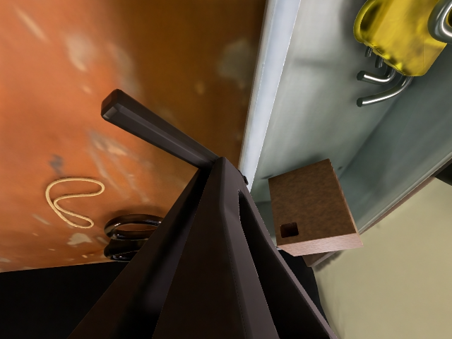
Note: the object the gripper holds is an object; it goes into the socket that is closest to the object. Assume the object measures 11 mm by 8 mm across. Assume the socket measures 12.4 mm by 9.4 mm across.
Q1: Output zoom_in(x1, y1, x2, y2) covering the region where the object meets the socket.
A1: zoom_in(150, 110, 340, 300)
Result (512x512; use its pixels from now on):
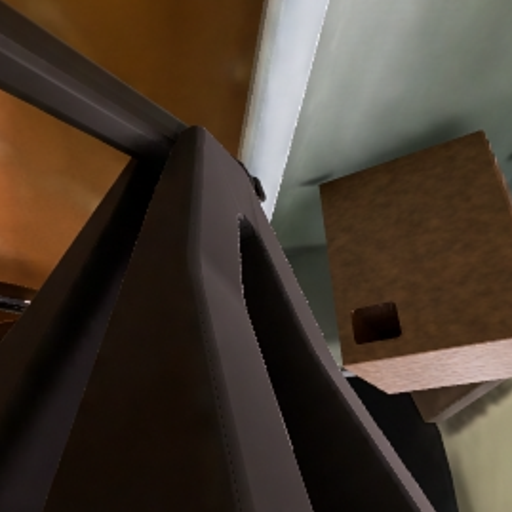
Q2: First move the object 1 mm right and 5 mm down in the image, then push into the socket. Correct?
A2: No. Swing the object's tail end 3.1° left and 12.6° up in the image, pivoting on its leading end. Turn it 11.7° clockwise, as seen from its tail end. Then make that move, and slide it straight in.
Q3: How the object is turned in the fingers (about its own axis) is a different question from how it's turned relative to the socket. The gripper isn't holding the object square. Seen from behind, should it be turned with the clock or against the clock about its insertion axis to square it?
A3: It should be turned with the clock.
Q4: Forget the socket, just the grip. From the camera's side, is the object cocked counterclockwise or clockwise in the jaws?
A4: counterclockwise
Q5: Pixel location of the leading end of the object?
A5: (237, 196)
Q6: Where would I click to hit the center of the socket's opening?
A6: (375, 322)
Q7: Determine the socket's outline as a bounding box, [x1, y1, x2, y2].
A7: [349, 300, 402, 345]
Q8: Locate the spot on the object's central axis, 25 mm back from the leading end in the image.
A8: (159, 152)
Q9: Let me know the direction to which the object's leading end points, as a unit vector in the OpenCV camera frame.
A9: [0.51, 0.31, 0.80]
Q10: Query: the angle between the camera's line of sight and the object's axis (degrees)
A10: 32.2
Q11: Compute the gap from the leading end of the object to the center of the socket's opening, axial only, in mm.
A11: 66
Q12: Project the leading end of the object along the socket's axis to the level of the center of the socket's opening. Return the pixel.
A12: (370, 306)
